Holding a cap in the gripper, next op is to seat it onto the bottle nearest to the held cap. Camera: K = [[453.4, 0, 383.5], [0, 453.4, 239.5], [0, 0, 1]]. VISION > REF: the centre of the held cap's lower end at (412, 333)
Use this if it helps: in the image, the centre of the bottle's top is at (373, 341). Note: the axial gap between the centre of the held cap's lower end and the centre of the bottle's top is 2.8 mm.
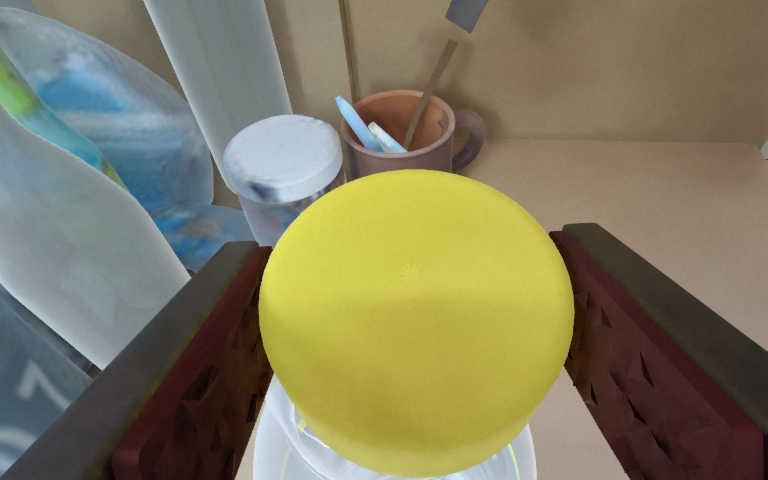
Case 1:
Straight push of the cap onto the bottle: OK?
Not yet. Tilt the cap's tail end 5° away from the viewer, pivoting on its lower end. Shift the cap 6.3 mm to the left and 0.9 mm away from the viewer. Then slide it straight on.

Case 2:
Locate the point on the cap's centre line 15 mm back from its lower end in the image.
(413, 283)

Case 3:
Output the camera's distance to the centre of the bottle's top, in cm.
7.5 cm

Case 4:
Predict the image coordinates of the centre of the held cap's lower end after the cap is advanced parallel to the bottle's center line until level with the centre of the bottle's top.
(413, 342)
